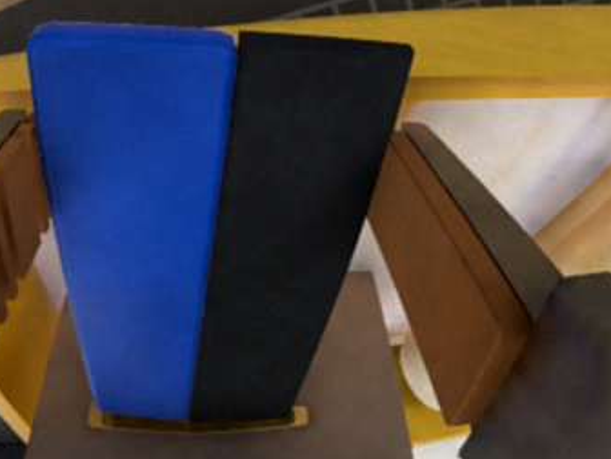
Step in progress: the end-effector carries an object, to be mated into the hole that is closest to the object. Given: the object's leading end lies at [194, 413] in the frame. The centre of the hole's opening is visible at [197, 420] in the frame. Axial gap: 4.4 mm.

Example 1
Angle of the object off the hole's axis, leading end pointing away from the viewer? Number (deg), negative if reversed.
1
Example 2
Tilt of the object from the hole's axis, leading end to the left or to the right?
left
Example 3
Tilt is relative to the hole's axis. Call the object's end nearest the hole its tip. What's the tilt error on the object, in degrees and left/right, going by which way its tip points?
4° left
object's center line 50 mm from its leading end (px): [209, 298]
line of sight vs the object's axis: 24 deg
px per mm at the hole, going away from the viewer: 3.4
